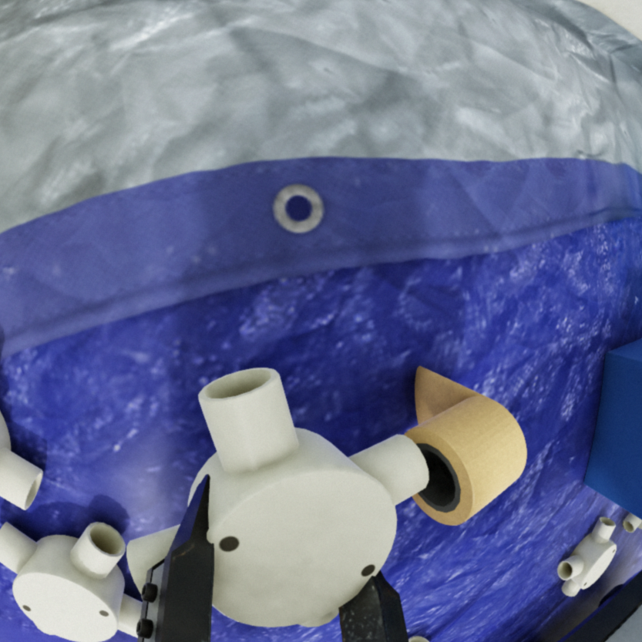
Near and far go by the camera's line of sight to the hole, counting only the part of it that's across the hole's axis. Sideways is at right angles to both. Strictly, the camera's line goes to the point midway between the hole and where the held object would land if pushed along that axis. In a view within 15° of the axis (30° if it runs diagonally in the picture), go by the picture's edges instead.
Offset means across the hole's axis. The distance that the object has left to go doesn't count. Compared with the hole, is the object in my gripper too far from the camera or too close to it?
It's too far from the camera.
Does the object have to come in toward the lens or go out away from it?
in
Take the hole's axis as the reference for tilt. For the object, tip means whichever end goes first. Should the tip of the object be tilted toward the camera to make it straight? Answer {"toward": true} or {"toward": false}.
{"toward": false}
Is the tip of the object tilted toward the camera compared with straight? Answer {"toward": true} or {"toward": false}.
{"toward": true}
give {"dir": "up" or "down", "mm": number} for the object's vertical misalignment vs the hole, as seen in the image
{"dir": "up", "mm": 10.5}
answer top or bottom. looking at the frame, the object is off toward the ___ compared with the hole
top
